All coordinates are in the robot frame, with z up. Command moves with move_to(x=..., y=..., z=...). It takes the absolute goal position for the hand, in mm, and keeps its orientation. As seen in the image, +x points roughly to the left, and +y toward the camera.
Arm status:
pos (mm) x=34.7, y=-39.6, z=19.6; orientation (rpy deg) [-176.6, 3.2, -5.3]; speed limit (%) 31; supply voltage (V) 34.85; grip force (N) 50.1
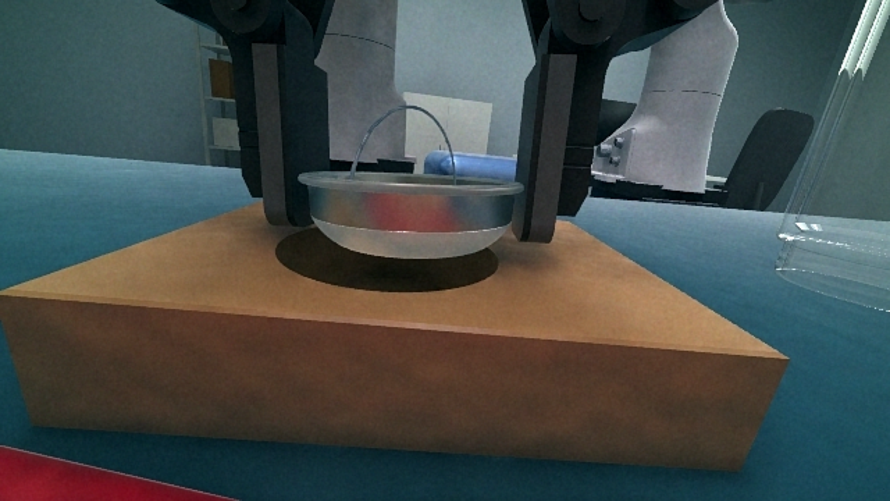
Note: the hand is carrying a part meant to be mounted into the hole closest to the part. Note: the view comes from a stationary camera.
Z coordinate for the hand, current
19.6 mm
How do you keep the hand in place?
move_to(x=34.7, y=-39.6, z=19.6)
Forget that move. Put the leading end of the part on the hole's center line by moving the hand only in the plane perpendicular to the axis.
move_to(x=39.4, y=-38.2, z=19.6)
